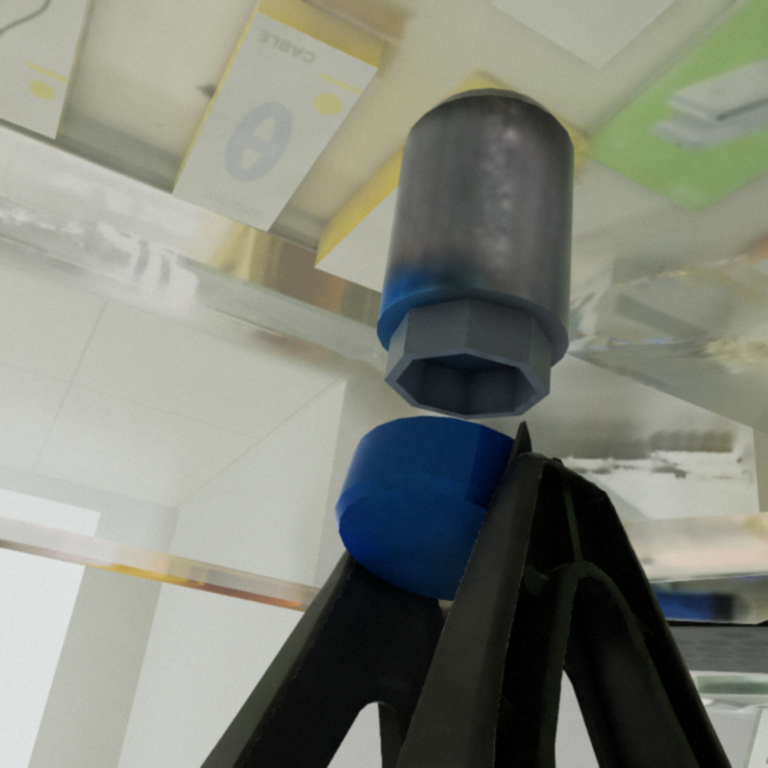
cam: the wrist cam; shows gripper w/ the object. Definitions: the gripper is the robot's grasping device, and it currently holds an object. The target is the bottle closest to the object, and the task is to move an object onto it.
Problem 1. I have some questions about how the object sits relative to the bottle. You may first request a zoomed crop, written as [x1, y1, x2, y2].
[310, 300, 680, 670]
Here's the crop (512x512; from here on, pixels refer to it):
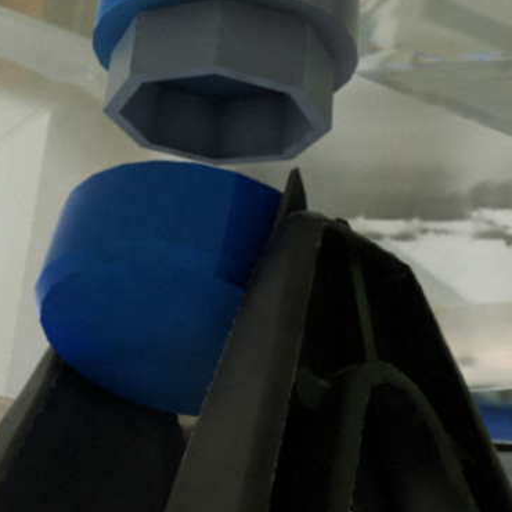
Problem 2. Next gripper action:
Swing the object's tail end 6 deg right and 16 deg to the far side, pivoting on its leading end. Shift the object 4.9 mm to the near side. Then guide it straight on.
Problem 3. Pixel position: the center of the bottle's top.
[214, 121]
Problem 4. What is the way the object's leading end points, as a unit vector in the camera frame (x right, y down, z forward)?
[0.24, -0.72, 0.64]
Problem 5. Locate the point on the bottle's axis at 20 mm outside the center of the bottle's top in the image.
[195, 335]
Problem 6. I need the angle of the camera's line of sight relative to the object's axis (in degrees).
55
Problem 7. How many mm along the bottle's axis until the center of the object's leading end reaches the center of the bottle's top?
11.2 mm
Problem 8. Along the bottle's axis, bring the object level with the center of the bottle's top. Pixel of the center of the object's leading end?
[206, 142]
